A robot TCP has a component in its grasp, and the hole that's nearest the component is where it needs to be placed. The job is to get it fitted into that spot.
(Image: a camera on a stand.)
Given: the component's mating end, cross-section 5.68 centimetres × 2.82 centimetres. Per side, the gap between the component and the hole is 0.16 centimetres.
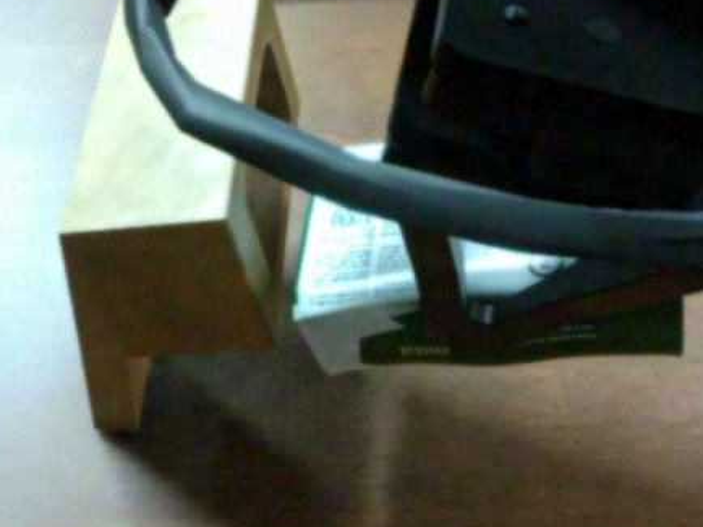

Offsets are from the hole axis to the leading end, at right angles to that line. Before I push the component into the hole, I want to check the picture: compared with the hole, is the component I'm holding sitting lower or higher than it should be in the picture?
lower
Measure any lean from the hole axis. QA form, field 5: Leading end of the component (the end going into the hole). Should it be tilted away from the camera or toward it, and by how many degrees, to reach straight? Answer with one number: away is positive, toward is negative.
-8°
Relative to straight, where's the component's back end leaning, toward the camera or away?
It's leaning toward the camera.
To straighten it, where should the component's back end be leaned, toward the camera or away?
It should be leaned away from the camera.
